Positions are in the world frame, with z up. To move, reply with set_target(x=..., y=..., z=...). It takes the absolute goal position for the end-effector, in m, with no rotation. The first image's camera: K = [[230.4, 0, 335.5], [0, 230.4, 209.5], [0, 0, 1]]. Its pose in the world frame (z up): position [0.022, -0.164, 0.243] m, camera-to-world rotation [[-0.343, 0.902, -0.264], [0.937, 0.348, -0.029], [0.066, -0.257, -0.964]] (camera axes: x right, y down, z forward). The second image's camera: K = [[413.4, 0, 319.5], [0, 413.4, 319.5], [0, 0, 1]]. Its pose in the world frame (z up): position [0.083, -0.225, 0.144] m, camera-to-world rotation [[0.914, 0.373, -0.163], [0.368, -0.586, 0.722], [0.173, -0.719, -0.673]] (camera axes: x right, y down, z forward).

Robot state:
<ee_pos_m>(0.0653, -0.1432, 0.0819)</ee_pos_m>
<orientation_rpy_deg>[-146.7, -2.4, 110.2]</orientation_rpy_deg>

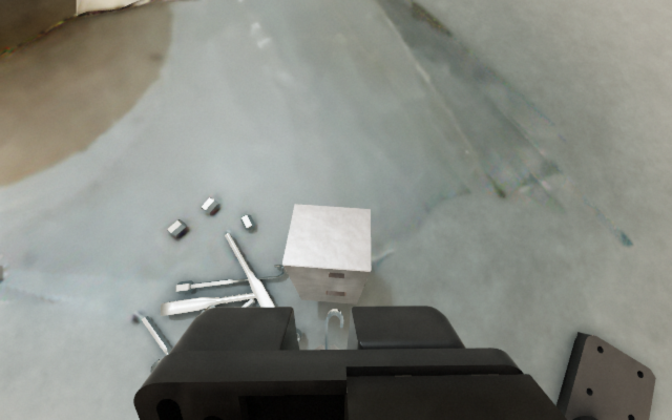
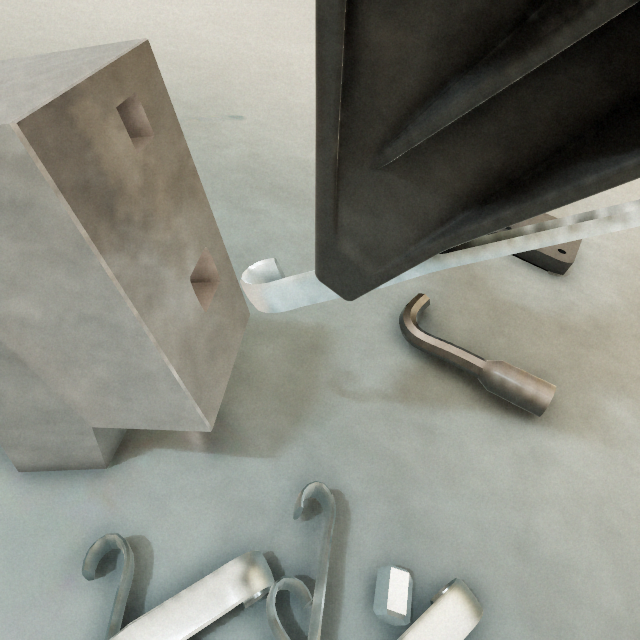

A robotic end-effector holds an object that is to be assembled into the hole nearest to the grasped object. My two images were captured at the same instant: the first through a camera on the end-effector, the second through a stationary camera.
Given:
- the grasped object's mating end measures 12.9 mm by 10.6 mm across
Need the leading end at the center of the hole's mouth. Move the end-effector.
set_target(x=0.0543, y=-0.1464, z=0.0831)
